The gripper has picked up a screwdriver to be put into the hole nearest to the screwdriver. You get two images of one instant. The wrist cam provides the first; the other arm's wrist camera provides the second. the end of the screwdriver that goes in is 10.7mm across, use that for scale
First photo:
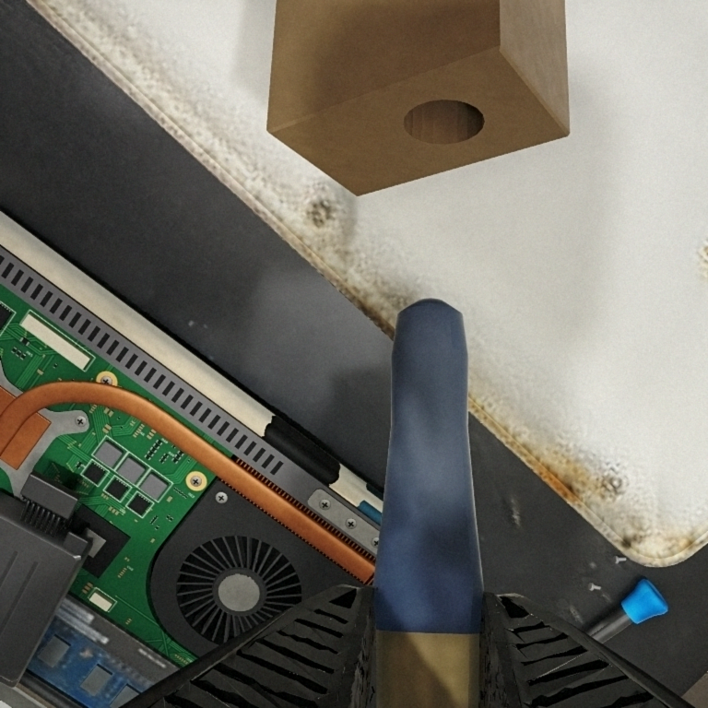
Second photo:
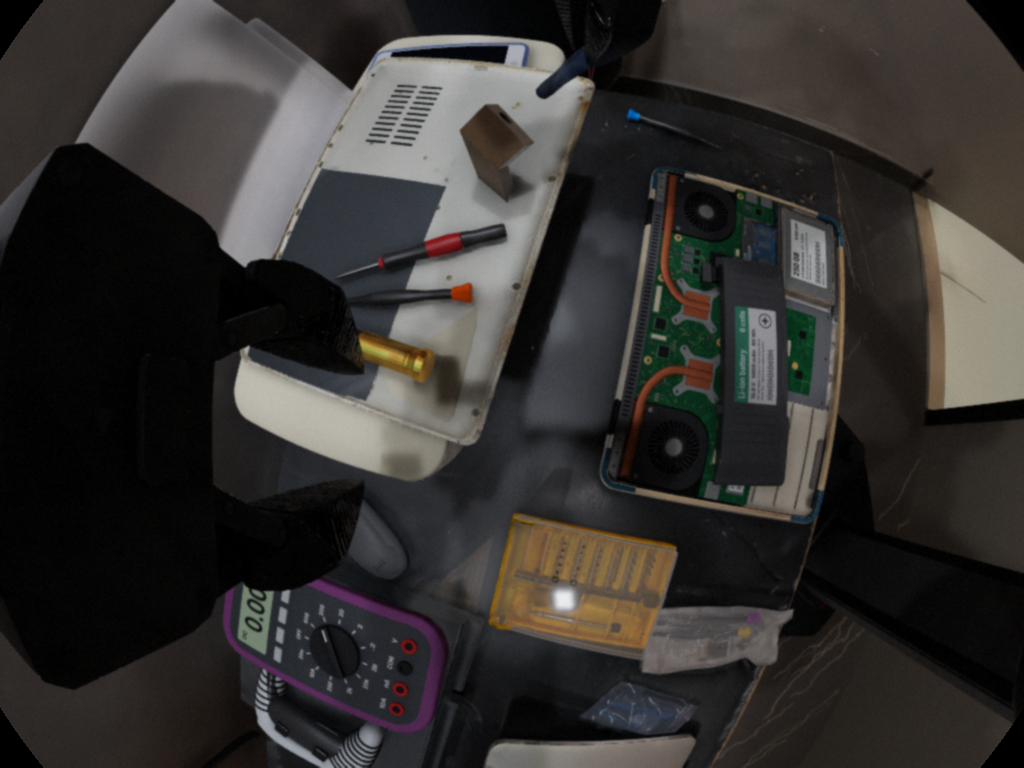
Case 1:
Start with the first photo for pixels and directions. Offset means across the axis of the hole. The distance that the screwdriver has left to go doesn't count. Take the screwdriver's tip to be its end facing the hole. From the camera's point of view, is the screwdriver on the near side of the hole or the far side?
The far side.
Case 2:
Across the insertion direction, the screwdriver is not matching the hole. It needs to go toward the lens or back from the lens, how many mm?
Toward the lens, 4 mm.
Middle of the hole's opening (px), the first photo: [443, 123]
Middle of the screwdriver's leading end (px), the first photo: [430, 303]
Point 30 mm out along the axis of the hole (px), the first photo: [441, 316]
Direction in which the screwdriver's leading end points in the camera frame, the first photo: [0.03, -0.96, 0.28]
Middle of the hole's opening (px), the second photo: [505, 118]
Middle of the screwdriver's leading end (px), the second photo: [538, 96]
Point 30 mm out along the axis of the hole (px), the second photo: [537, 89]
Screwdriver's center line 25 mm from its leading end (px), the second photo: [566, 72]
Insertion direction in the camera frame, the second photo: [-0.70, 0.41, 0.59]
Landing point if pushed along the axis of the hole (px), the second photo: [510, 121]
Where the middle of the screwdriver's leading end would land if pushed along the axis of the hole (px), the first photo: [432, 137]
